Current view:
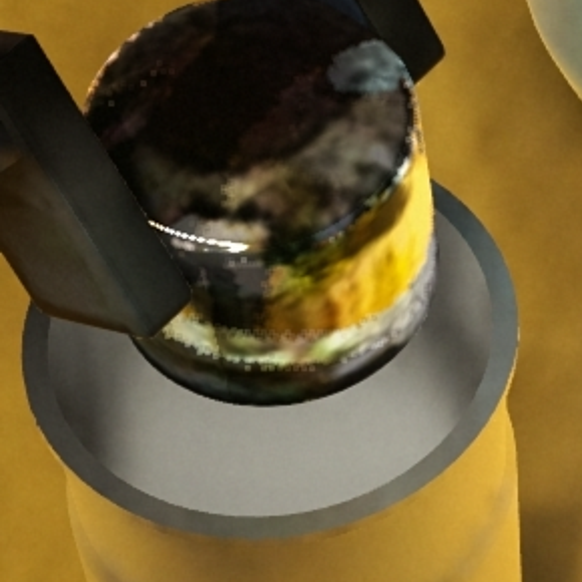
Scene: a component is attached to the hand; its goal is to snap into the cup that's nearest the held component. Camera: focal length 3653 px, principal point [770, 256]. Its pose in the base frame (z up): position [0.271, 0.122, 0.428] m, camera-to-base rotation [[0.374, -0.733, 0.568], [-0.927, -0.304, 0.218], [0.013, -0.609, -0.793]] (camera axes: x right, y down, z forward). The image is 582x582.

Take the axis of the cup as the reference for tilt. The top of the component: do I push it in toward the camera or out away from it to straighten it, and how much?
Out away from the camera, 2.0 degrees
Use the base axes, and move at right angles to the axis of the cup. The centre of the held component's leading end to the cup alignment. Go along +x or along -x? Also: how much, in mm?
-x, 3.9 mm
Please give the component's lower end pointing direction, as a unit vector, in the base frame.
[0.05, -0.02, -1.00]
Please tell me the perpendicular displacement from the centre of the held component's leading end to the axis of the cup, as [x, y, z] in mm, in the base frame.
[-3.9, -0.2, 0.0]
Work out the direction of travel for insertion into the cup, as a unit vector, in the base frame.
[0.00, 0.00, -1.00]
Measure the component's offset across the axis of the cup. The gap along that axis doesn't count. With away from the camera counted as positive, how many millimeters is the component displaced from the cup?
3.3 mm
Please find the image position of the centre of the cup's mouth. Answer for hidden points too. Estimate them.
[271, 336]
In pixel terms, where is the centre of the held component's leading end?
[278, 273]
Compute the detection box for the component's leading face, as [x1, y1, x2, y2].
[116, 145, 440, 409]
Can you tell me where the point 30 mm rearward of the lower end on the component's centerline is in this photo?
[242, 117]
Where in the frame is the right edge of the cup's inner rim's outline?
[490, 301]
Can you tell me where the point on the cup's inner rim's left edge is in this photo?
[48, 371]
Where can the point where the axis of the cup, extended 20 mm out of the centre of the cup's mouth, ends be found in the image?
[254, 230]
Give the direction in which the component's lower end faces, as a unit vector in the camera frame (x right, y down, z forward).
[0.02, 0.57, 0.82]
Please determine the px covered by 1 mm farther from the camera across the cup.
6.9
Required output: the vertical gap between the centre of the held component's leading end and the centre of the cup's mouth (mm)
7.2 mm
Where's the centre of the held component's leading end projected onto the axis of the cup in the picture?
[265, 299]
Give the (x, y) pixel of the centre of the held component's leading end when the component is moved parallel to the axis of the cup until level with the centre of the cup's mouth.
[284, 310]
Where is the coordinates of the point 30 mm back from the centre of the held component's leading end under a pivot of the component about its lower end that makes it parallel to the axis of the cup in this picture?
[252, 107]
